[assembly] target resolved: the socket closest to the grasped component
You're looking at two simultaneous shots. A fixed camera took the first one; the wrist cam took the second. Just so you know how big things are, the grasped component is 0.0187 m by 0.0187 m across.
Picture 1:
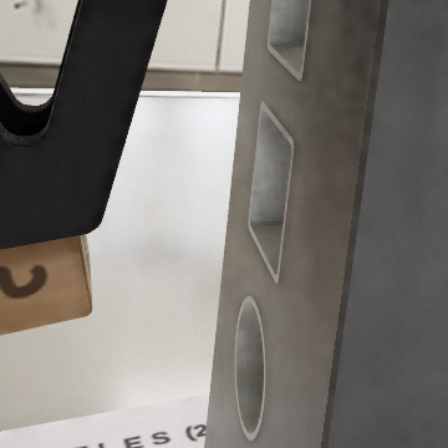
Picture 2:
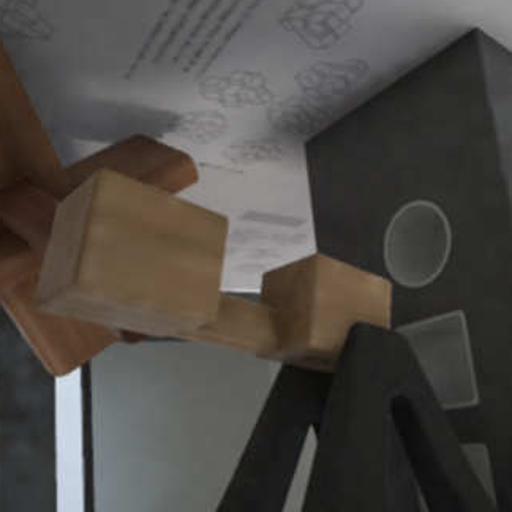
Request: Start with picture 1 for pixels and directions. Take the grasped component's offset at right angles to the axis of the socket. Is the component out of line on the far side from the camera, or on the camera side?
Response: On the far side from the camera, 5.4 mm.
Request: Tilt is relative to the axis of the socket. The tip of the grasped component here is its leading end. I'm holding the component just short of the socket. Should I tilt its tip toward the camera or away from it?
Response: Away from the camera.
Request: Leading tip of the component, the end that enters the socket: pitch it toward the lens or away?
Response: Away
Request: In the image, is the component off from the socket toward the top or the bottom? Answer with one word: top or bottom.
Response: bottom
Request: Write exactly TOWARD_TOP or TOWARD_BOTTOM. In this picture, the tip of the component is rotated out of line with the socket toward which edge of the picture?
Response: TOWARD_TOP
